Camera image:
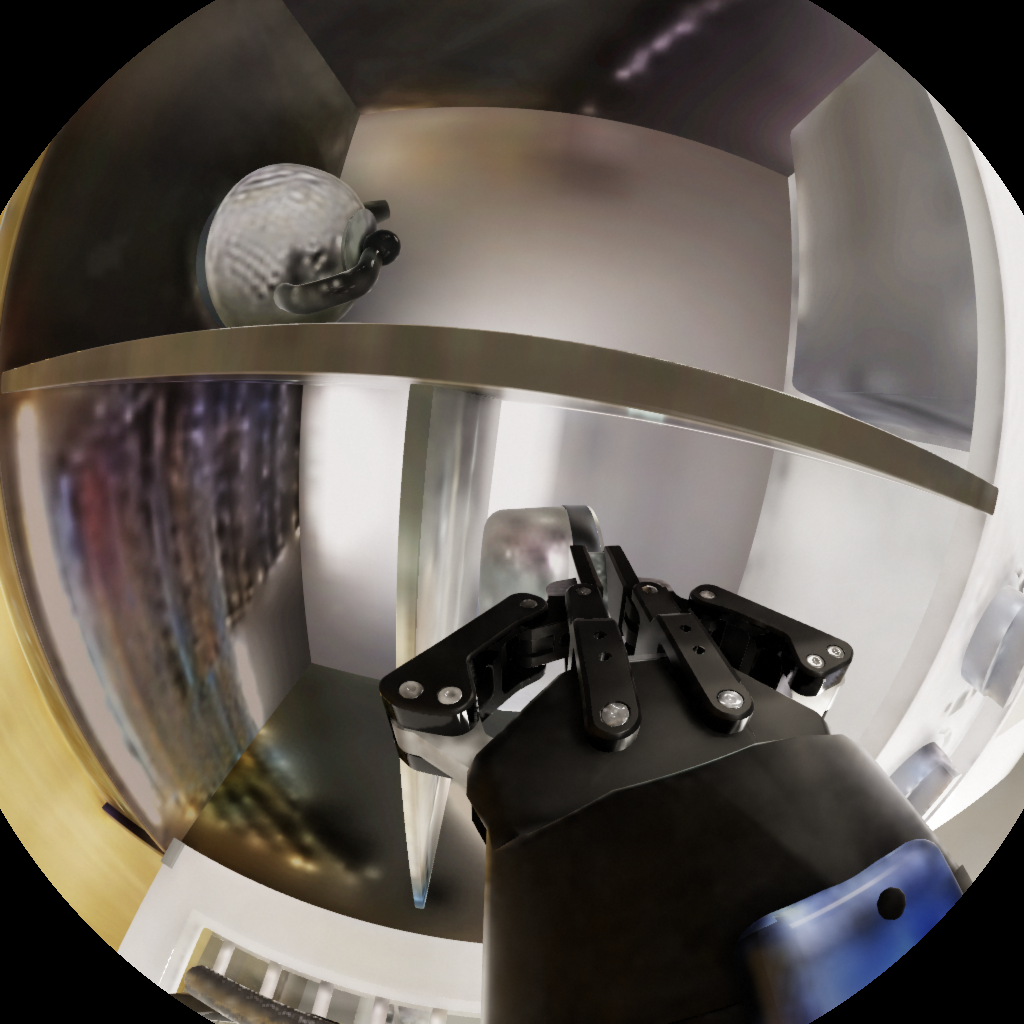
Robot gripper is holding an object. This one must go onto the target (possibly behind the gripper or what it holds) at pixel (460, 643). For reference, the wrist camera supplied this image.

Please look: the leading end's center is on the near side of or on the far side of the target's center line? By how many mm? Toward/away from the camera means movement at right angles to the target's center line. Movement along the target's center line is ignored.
Can't tell exactly from this view: probably between 31.0 mm to the near side and 5.0 mm to the near side. I'd look again from closer, or from another side.

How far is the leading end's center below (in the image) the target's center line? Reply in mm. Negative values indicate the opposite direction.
-22.5
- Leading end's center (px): [486, 609]
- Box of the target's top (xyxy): [423, 382, 502, 910]
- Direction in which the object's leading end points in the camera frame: [-1.00, 0.00, 0.01]
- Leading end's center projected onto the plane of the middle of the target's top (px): [463, 606]
